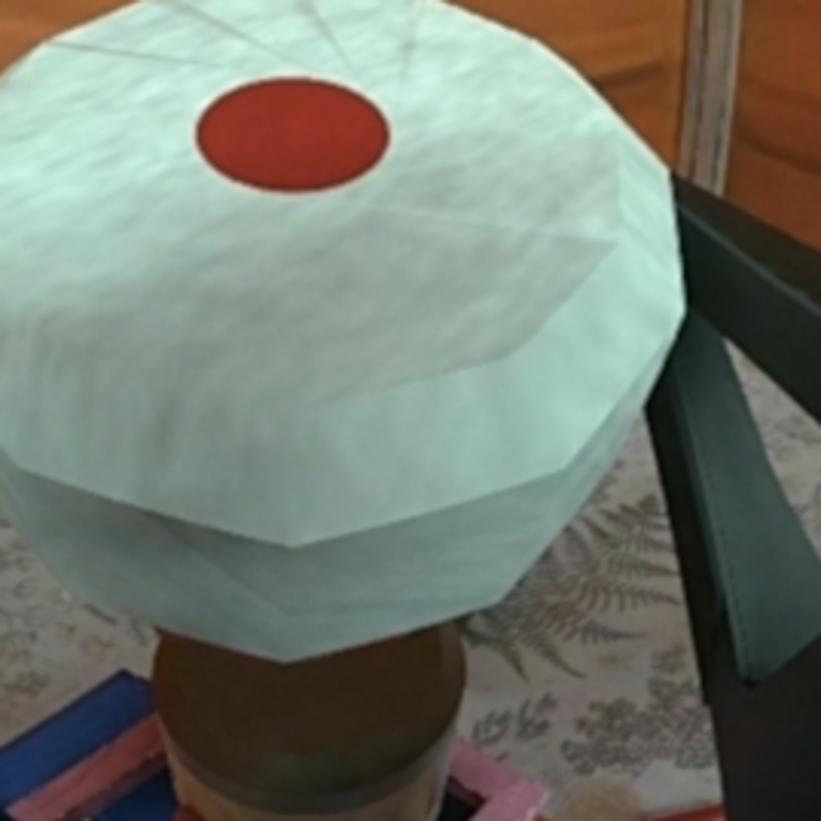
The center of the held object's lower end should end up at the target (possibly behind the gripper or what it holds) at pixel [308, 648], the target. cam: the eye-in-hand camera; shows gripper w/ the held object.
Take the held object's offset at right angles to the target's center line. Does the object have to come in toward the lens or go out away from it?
in

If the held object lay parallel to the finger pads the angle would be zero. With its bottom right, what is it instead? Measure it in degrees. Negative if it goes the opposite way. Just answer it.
-1

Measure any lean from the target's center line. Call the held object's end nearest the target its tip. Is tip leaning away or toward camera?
away

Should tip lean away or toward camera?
toward

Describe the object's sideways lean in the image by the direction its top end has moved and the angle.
Right, 2°

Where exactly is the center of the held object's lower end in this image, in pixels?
(285, 476)

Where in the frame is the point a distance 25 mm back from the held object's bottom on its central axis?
(288, 367)

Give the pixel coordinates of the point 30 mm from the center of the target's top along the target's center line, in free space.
(304, 512)

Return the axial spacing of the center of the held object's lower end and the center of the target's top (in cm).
2.5

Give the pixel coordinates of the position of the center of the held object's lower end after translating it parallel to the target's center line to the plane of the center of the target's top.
(290, 588)

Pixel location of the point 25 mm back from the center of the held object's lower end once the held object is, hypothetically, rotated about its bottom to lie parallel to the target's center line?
(278, 330)
